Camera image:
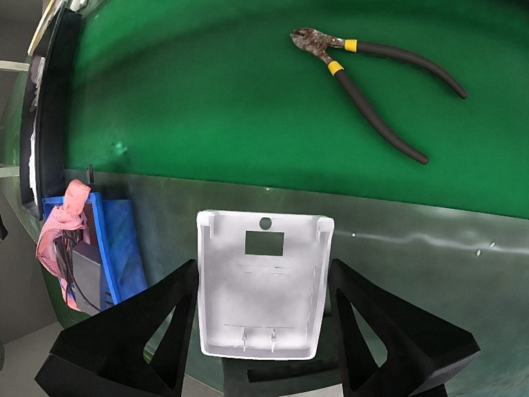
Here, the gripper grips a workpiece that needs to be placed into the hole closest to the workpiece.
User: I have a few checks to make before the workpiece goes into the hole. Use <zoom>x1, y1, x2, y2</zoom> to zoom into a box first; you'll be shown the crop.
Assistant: <zoom>70, 67, 400, 397</zoom>
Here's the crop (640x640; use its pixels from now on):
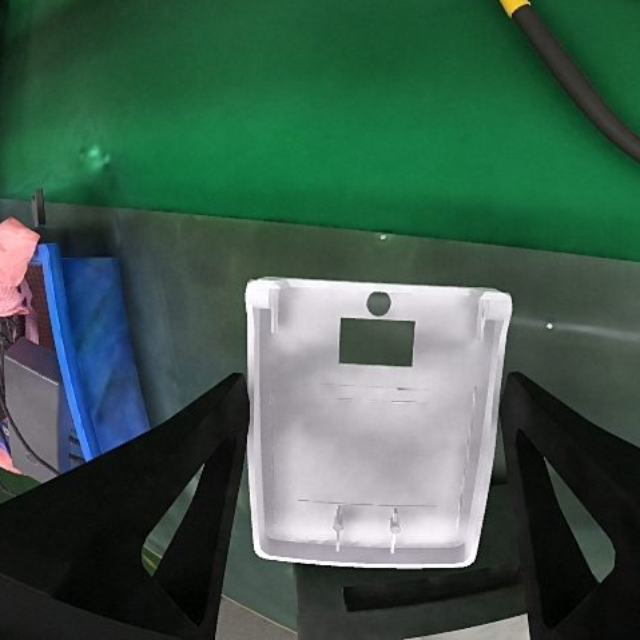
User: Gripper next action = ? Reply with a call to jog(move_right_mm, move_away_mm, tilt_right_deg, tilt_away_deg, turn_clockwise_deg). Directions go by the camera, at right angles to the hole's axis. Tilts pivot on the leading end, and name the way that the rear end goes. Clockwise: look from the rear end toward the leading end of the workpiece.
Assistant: jog(26.9, 11.6, 1, -6, -10)
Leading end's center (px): (364, 558)
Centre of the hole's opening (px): (441, 587)
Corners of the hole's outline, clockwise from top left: (342, 587), (521, 559), (534, 580), (346, 612)
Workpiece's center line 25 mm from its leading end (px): (368, 495)
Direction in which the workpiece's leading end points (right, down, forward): [-0.05, 1.00, 0.06]
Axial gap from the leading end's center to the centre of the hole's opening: 24.3 mm
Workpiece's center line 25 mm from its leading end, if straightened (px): (368, 501)
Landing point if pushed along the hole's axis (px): (361, 602)
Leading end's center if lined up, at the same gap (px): (451, 543)
